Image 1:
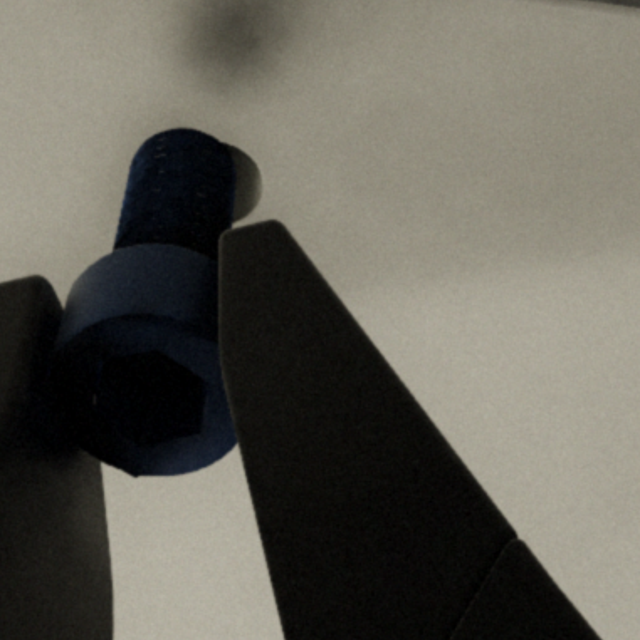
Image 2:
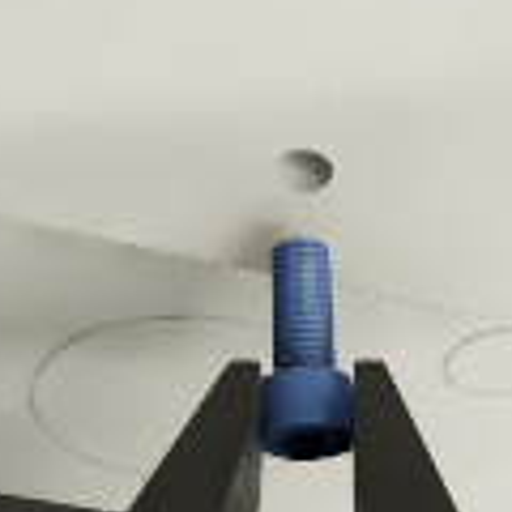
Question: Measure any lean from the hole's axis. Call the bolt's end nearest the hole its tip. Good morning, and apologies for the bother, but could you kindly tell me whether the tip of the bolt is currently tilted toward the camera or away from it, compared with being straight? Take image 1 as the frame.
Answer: Away

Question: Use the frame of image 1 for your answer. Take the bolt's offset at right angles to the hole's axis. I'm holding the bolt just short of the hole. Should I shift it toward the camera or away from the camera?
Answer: I should shift it away from the camera.

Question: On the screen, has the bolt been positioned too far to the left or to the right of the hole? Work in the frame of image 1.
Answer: It has been positioned too far to the left.

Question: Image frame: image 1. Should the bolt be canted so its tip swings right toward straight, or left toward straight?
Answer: Left

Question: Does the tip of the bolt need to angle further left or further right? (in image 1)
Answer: Further left
